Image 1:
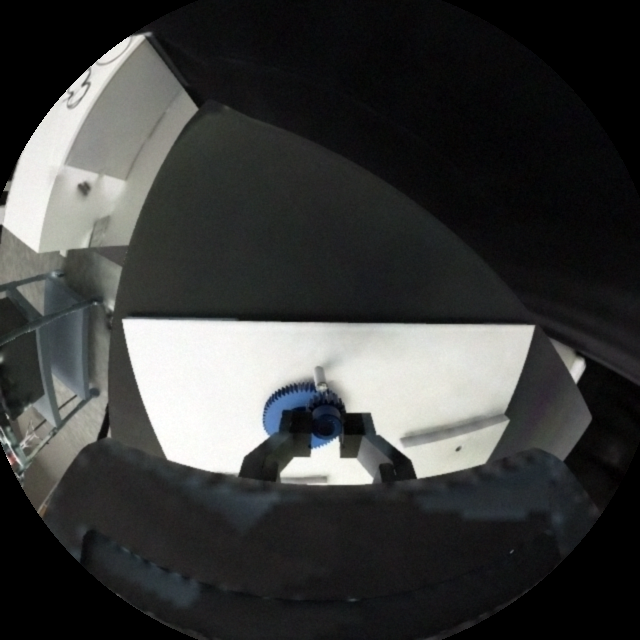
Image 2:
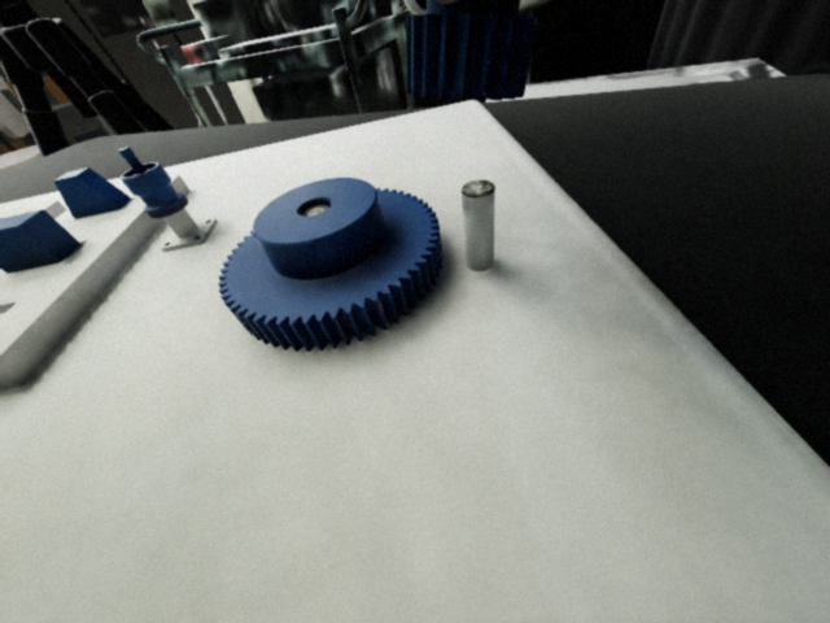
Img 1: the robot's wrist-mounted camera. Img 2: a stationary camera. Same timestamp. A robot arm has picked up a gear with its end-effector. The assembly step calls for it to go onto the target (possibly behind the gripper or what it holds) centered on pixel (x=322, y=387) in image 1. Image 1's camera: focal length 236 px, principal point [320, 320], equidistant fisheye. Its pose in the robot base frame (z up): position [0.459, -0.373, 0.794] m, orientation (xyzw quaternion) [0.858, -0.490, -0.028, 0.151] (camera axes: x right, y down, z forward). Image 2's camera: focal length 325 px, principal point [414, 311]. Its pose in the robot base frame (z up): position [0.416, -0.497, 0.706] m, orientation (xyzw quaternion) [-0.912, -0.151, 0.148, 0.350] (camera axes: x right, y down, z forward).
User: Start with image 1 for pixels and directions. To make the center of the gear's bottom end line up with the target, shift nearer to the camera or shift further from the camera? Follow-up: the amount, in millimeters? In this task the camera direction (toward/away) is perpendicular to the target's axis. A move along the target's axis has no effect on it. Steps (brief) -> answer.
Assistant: Image 1: leading end at [325, 408], target at [322, 387]
Image 2: leading end at [464, 93], target at [477, 187]
Let g be the gap along the axis, d the offset away from image 1's camera, and s the offset to the right in image 1
s ≈ -0.5 mm
In image 1 it looks 12.1 mm out along the axis: 0.55 g + 0.83 d = 12.1
In image 2 it looks 16.8 mm out along the axis: 0.9 g - 0.19 d - 0.4 s = 16.8
Solving: g = 18.9 mm, d = 2.1 mm
So: 2.1 mm nearer
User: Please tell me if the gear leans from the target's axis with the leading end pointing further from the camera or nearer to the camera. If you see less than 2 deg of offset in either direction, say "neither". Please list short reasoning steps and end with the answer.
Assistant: If it were straight, the gear would be seen about 39° from end-on
It's seen about 27° from end-on
Its rear end leans 39 - 27 = 12° nearer to the camera, so its leading end points further from the camera
So: Further
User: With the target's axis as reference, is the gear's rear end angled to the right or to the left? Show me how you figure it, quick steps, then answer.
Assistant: Leading end at [325, 408]
20 mm back along its center line: [326, 427]
If it were straight, that would be at [330, 433]
The difference has a component of 2.3 px to the left
At about 2.08 px/mm, that's 2.3 / 2.08 = 1.1 mm
Its rear end leans asin(1.1 / 20) = 3° that way, so its leading end points to the right
So: Left
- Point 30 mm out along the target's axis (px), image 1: [328, 418]
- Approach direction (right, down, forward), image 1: [-0.10, -0.29, 0.95]
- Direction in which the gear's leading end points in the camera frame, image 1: [-0.01, -0.10, 1.00]
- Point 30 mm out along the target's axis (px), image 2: [473, 11]
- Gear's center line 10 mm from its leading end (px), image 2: [470, 21]
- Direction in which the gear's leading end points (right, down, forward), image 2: [-0.01, 0.77, 0.64]
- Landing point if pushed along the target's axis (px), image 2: [468, 188]
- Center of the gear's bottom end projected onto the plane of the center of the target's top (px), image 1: [321, 390]
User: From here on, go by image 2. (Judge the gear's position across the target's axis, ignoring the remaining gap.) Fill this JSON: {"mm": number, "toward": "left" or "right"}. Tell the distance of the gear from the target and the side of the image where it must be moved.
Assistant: {"mm": 2.0, "toward": "right"}
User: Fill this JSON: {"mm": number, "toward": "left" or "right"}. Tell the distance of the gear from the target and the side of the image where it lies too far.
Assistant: {"mm": 2.0, "toward": "left"}
